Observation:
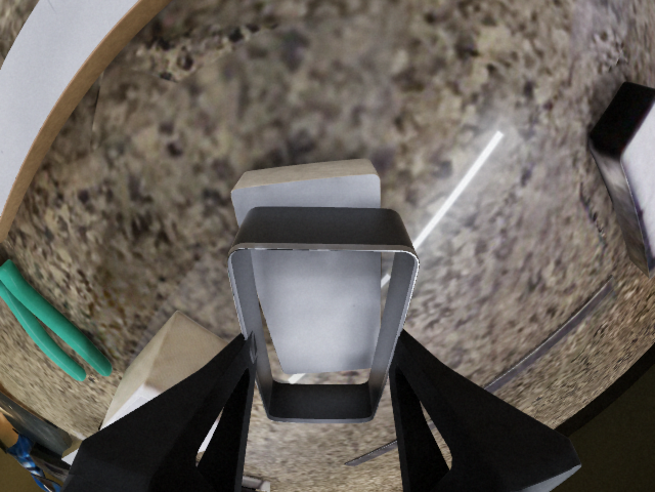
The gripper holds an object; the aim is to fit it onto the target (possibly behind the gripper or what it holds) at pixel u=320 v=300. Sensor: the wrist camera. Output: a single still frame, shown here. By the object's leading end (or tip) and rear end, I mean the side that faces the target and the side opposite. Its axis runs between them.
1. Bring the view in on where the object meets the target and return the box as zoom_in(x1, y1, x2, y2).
zoom_in(180, 80, 530, 430)
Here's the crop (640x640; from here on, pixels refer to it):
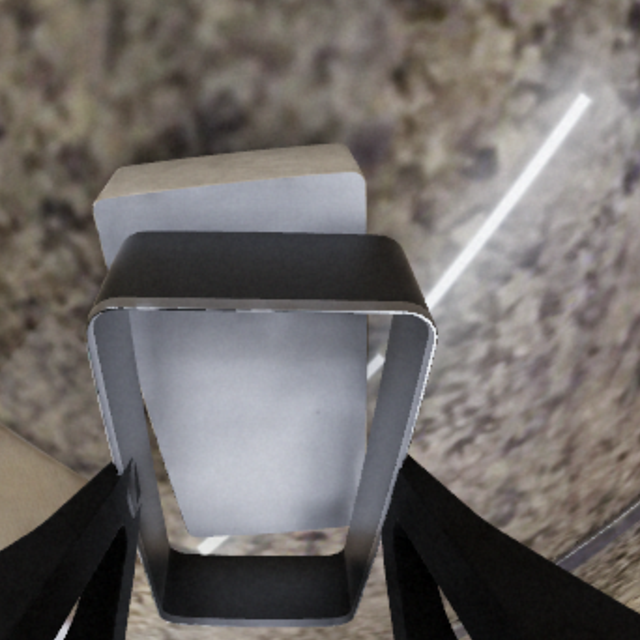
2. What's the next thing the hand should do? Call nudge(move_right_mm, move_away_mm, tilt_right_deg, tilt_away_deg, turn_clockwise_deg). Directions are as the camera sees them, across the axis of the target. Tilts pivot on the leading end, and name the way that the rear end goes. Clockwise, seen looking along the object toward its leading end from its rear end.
nudge(-0.5, -8.7, 1, -2, -7)
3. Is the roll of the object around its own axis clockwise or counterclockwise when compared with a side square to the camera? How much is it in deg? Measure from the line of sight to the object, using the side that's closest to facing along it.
0°
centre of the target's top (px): (255, 402)
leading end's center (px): (258, 439)
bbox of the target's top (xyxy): [87, 168, 369, 538]
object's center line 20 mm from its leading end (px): (258, 511)
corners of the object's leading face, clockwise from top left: (114, 230), (410, 235), (344, 555), (168, 553)
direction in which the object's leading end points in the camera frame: [-0.01, -0.55, 0.83]
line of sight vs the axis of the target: 42°
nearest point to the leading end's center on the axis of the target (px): (255, 411)
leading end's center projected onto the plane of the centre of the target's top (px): (258, 430)
